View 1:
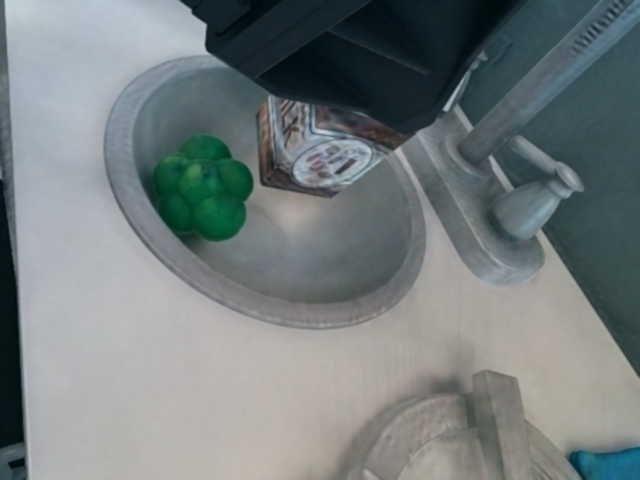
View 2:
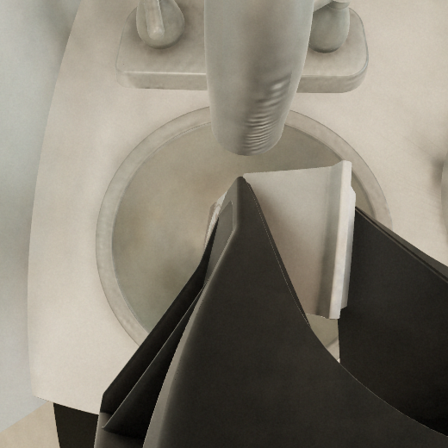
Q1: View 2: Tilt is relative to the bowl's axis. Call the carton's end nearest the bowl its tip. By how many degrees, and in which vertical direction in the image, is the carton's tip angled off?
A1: 2° down
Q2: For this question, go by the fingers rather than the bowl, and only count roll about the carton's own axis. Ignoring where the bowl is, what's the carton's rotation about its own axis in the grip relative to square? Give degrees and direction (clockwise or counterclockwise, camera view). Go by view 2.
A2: 3° counterclockwise
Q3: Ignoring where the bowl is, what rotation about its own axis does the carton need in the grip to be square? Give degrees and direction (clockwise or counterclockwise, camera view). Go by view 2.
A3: 3° clockwise
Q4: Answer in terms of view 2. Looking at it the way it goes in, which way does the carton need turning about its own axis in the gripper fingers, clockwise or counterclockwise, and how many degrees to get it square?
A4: 3° clockwise
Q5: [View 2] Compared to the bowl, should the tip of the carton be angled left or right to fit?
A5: Right.
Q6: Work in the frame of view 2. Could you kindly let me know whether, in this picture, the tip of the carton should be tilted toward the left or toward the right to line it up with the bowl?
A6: The tip should be tilted toward the right.
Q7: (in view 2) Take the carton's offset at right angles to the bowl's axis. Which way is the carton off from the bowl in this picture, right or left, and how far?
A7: Left, 1.7 mm
